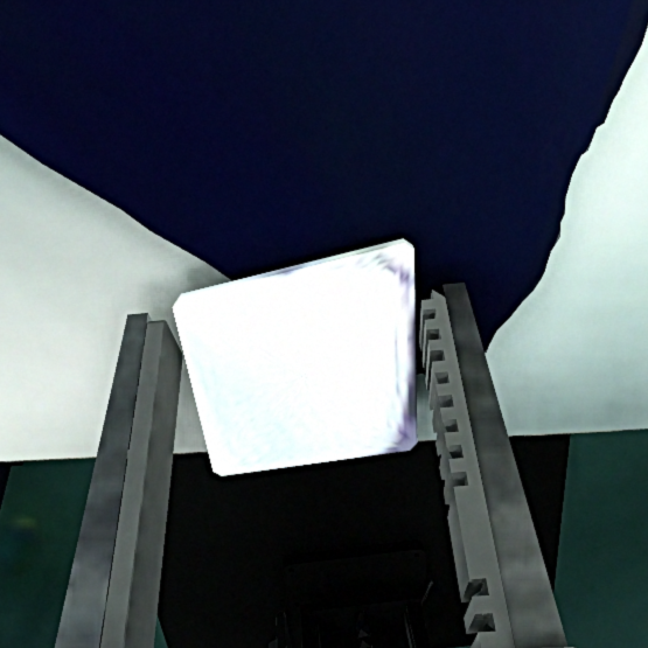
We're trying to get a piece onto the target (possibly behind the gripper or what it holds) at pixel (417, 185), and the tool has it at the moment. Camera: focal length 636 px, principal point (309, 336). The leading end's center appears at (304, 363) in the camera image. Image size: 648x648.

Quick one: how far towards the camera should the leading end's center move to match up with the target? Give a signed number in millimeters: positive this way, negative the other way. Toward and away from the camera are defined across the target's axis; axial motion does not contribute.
24.1

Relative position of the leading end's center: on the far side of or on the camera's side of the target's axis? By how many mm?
far side, 24.1 mm

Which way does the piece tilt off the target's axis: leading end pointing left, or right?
right

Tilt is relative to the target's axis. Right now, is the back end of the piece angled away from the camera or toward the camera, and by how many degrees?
Toward the camera, 3 degrees

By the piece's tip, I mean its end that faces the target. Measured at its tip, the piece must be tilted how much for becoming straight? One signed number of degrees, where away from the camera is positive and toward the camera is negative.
-3°

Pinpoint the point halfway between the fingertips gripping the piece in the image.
(297, 325)

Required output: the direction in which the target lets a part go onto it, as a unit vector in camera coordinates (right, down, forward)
[-0.05, -0.47, 0.88]

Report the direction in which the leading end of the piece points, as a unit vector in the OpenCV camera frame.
[0.00, -0.44, 0.90]

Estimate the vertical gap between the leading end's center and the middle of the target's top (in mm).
3.5 mm

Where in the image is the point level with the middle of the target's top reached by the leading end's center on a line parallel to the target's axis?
(304, 353)

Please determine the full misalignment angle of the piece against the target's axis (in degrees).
4 degrees
